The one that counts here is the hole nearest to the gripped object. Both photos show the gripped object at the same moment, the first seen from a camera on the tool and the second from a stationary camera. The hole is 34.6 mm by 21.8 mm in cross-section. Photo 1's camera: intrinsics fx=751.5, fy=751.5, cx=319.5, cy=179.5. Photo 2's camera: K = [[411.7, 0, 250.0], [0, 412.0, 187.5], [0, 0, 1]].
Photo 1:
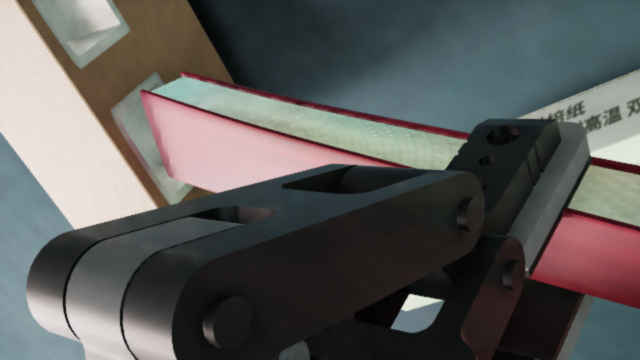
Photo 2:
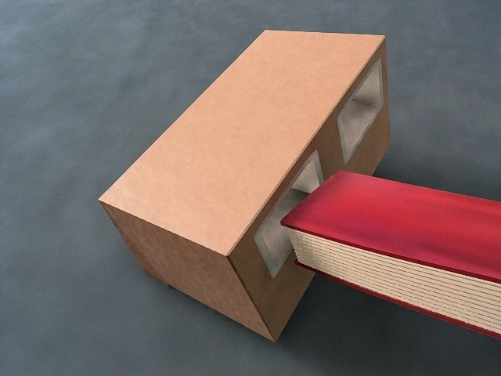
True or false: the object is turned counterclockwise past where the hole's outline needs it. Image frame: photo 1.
False

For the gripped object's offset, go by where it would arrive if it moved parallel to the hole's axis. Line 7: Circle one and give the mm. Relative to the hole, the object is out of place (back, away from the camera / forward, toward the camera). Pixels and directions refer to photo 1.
Back, away from the camera, 1 mm

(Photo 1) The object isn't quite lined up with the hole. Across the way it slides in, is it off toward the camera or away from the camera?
away

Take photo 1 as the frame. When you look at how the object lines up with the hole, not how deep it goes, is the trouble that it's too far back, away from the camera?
Yes

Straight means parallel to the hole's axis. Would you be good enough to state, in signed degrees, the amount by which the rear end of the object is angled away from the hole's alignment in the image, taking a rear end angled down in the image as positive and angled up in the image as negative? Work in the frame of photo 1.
+12°

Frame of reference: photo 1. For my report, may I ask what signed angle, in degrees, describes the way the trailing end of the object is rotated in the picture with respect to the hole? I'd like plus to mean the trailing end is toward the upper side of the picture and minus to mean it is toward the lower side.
-12°

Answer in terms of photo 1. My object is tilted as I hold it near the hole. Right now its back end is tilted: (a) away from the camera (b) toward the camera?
b

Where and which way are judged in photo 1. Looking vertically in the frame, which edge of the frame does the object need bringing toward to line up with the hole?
The bottom edge

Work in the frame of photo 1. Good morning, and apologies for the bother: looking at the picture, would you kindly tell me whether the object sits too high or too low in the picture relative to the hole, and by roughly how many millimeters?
Too high, by 5 mm

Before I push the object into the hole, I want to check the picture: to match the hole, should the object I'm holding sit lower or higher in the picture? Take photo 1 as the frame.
lower
